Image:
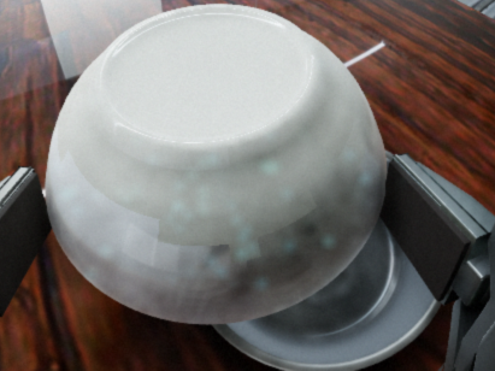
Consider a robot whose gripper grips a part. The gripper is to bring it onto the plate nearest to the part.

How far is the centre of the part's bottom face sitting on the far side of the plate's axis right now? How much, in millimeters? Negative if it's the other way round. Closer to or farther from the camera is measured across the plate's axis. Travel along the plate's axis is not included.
18.6
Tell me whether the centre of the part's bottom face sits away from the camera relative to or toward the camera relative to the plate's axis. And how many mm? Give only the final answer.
18.6 mm away
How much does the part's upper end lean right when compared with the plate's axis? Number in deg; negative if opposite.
-2
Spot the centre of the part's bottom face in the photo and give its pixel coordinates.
(214, 147)
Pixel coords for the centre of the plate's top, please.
(329, 236)
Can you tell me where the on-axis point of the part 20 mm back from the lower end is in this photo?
(209, 97)
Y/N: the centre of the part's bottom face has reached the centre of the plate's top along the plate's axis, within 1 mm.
no
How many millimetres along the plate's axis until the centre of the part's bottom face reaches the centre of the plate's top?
9.2 mm
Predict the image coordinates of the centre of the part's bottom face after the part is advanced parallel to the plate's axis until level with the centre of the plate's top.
(215, 165)
